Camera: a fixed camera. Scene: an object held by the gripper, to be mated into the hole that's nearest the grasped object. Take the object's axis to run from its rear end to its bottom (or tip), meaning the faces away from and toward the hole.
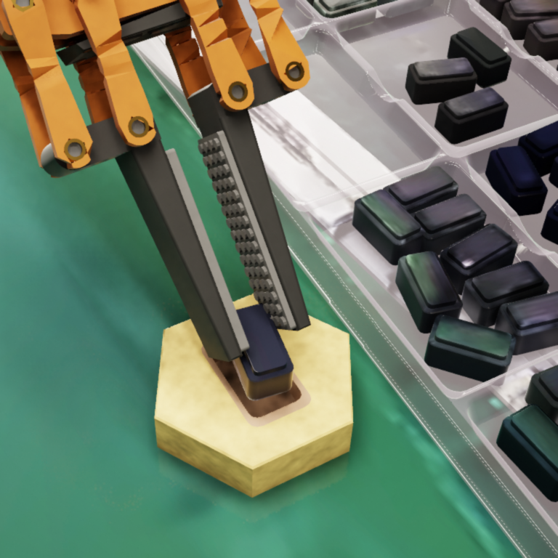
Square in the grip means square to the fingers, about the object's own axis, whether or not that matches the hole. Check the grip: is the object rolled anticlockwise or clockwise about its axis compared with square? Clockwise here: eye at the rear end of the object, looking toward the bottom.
Clockwise
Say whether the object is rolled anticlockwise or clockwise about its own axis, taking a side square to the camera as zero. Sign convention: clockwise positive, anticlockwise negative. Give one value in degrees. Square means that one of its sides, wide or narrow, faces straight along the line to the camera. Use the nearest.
-23
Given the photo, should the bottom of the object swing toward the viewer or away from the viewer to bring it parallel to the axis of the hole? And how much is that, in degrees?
Toward, 4°
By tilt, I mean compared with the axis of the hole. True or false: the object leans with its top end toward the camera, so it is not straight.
True
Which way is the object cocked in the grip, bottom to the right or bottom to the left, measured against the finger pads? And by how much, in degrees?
Left, 1°
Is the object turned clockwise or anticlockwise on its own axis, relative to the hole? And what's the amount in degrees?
Clockwise, 9°
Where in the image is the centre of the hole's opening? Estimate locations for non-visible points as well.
(255, 373)
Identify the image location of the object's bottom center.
(256, 361)
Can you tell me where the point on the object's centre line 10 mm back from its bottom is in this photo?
(257, 343)
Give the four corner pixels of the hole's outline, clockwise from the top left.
(207, 350), (257, 329), (304, 397), (253, 420)
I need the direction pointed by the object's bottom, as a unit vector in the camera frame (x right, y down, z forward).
[-0.05, 0.62, 0.79]
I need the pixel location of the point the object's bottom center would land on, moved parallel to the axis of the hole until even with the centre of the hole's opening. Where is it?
(256, 373)
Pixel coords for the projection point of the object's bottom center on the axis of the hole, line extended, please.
(255, 361)
